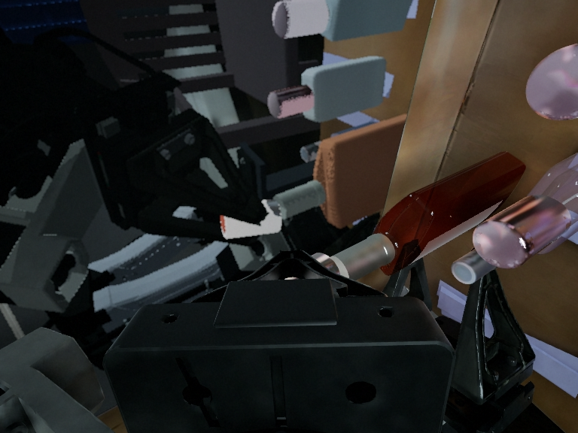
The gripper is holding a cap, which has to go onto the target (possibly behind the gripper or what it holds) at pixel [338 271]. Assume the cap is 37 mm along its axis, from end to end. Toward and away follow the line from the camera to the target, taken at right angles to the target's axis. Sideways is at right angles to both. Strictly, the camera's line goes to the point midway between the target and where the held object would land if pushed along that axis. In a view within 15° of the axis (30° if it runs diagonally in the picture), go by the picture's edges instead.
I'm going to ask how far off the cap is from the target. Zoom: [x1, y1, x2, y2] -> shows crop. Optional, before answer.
[290, 220, 390, 320]
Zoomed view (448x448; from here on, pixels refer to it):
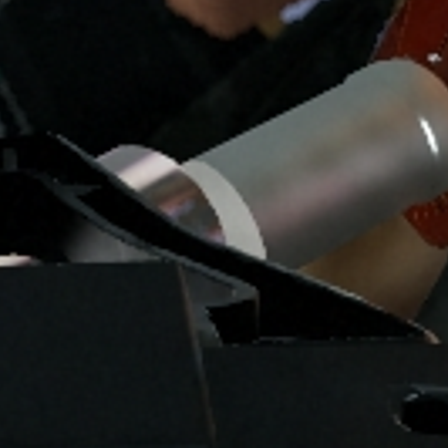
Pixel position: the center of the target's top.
[219, 227]
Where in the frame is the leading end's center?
[158, 228]
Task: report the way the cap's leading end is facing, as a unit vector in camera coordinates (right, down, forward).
[0.73, -0.31, 0.60]
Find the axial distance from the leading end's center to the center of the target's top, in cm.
0.56 cm
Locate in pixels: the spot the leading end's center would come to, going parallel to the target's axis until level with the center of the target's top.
[194, 210]
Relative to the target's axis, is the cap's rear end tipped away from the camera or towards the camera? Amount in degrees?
Towards, 14°
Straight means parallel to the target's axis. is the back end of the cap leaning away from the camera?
no
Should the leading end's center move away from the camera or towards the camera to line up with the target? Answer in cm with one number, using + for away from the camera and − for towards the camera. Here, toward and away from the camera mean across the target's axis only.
-0.40
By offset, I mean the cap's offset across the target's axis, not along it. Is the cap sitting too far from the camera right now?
Yes
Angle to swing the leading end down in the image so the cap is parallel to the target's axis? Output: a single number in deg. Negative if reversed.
4
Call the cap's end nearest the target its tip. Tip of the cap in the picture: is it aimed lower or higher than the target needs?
higher
